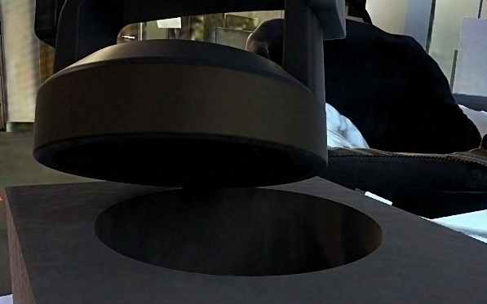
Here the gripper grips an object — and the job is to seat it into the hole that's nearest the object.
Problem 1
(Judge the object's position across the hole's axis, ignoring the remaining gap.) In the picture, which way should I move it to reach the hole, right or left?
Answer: right

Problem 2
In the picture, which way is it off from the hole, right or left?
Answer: left

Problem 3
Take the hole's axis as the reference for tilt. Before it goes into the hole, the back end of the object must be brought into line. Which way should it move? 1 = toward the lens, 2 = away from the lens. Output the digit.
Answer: 1

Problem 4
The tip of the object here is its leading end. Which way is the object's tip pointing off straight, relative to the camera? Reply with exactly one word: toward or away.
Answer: toward

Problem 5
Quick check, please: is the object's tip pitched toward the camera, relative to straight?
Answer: Yes
